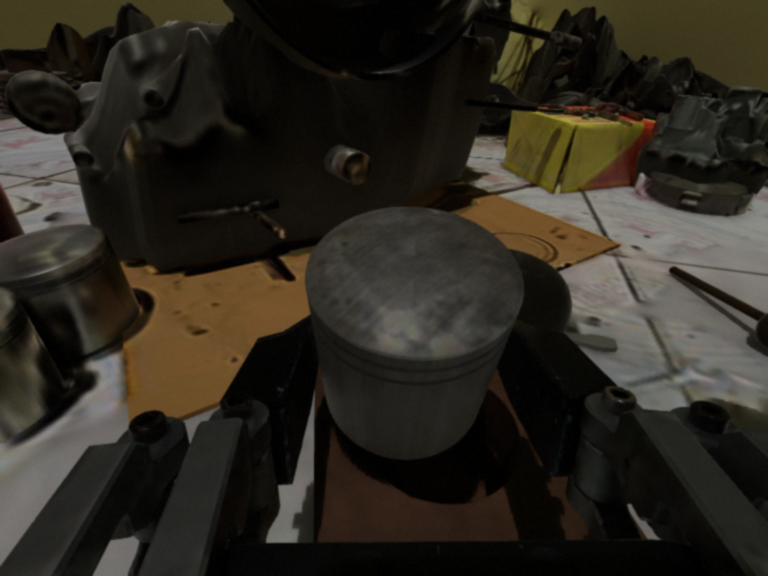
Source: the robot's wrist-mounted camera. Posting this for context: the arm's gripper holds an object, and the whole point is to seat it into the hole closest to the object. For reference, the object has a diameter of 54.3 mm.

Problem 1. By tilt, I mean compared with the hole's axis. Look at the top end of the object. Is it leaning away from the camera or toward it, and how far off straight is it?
Toward the camera, 14 degrees

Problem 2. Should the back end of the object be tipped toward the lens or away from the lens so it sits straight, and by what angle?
Away from the lens, 14°

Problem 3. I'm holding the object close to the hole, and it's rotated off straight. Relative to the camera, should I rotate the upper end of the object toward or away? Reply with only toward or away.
away

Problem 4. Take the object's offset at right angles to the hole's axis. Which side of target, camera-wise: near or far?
Far.

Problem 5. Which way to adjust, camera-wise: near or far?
Near.

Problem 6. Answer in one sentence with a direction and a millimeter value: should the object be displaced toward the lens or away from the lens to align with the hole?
It should be displaced 6.2 mm toward the lens.

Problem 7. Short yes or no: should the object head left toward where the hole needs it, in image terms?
No
